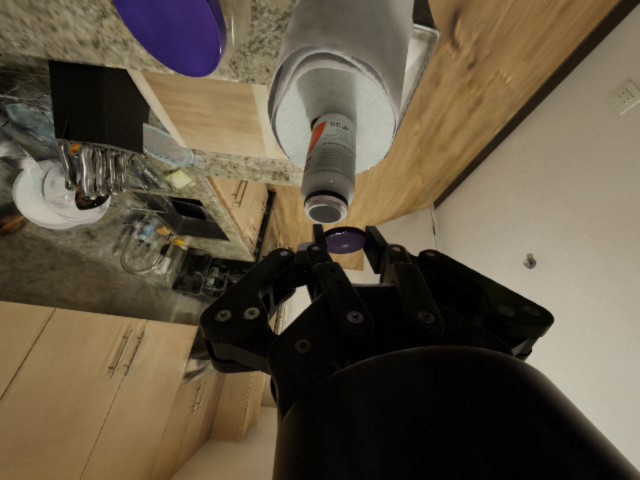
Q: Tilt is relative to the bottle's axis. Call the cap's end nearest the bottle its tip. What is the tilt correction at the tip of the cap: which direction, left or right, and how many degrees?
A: Right, 7.1°

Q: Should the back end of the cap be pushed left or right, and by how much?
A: Left, 7.1°

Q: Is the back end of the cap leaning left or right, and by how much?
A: Right, 7.1°

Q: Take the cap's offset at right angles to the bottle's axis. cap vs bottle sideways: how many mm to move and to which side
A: 16.7 mm, left

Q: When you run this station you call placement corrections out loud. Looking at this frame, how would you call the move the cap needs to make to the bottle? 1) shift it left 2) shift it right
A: 1

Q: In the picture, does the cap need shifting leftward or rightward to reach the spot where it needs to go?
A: It needs shifting leftward.

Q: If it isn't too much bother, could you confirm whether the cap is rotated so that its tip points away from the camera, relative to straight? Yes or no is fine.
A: Yes

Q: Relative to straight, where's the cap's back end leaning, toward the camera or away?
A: It's leaning toward the camera.

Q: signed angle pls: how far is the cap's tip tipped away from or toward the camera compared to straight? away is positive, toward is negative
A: +3.1°
